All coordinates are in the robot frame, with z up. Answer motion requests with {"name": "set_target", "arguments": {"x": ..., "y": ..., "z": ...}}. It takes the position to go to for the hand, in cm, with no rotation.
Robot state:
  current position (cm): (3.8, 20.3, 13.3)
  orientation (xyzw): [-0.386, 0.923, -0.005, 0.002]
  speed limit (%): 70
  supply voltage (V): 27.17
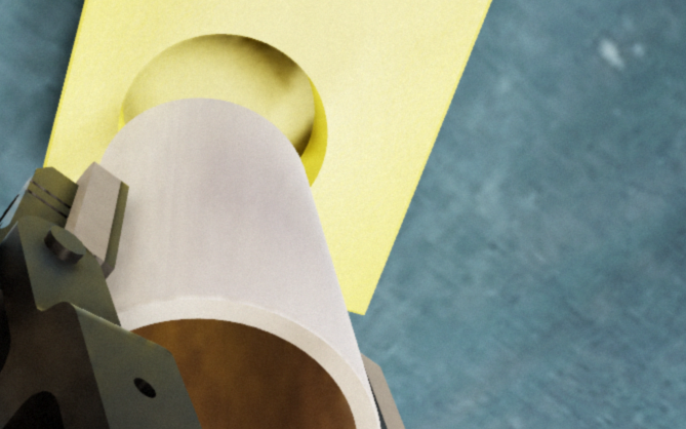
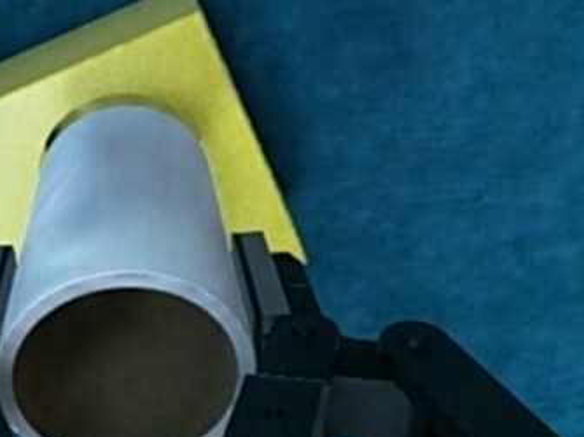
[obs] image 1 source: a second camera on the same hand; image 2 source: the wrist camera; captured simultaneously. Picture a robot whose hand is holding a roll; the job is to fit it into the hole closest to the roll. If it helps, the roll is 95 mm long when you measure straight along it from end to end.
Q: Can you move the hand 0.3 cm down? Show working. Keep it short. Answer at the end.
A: Now at (3.8, 20.3, 13.3)
Move by (0.0, 0.0, -0.3)
x: 3.8 + 0.0 = 3.8
y: 20.3 + 0.0 = 20.3
z: 13.3 - 0.3 = 13.0
=> {"name": "set_target", "arguments": {"x": 3.8, "y": 20.3, "z": 13.0}}
